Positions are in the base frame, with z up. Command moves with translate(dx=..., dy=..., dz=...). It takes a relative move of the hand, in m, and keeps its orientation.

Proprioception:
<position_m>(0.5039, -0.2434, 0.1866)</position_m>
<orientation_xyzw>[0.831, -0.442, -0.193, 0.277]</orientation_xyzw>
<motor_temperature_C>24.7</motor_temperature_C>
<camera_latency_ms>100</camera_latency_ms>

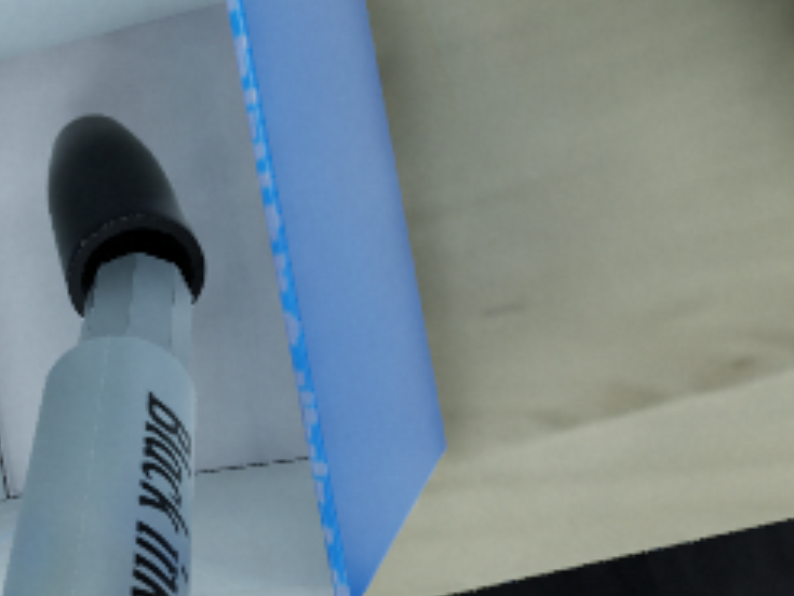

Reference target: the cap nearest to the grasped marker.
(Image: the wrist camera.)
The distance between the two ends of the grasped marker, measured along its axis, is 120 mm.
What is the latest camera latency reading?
100 ms
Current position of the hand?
(0.5039, -0.2434, 0.1866)
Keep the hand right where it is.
translate(dx=0.0000, dy=0.0000, dz=0.0000)
